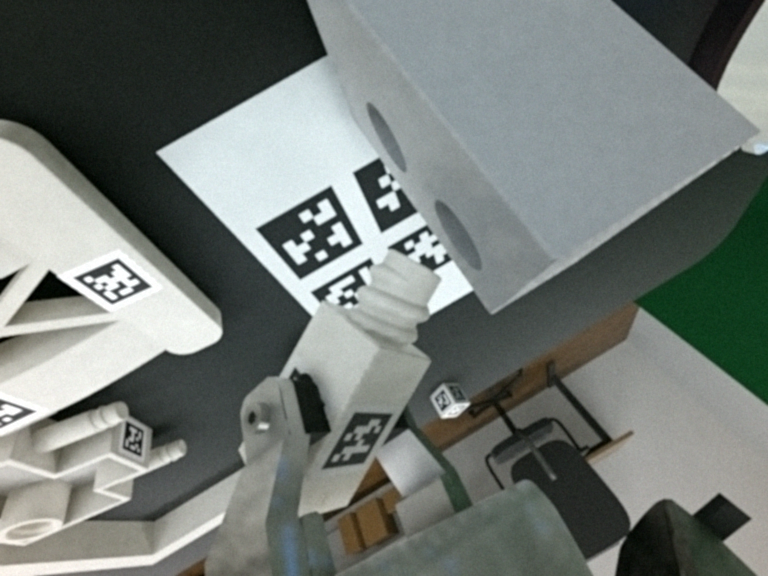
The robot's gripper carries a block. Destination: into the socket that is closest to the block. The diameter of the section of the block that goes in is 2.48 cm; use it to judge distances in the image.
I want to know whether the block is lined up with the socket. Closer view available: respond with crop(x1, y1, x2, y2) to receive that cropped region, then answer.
crop(170, 136, 610, 576)
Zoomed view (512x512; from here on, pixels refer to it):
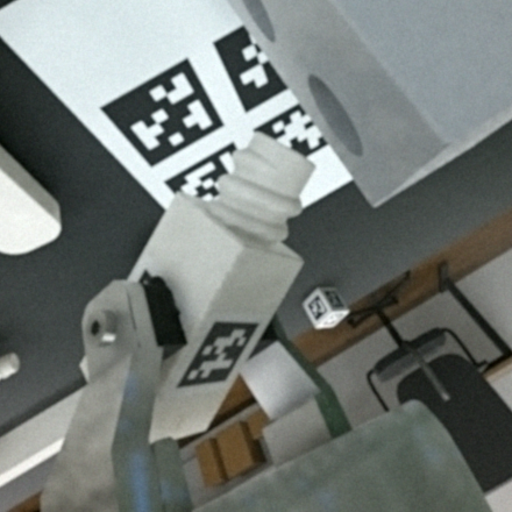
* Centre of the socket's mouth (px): (334, 116)
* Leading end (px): (286, 148)
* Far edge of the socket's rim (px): (326, 121)
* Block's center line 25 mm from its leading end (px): (242, 224)
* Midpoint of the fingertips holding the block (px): (187, 297)
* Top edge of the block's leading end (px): (255, 131)
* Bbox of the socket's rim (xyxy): [307, 74, 363, 156]
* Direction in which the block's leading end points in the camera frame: [0.49, -0.87, -0.05]

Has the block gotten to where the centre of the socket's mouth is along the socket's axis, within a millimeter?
No
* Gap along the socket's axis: 15.8 mm
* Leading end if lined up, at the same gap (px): (286, 147)
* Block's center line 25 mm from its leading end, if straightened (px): (212, 195)
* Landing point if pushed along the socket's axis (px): (333, 118)

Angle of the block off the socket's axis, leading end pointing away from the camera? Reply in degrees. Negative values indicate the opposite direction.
0

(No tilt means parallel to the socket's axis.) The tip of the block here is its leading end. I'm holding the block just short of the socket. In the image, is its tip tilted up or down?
Up
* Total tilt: 28°
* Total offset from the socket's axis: 1.7 mm
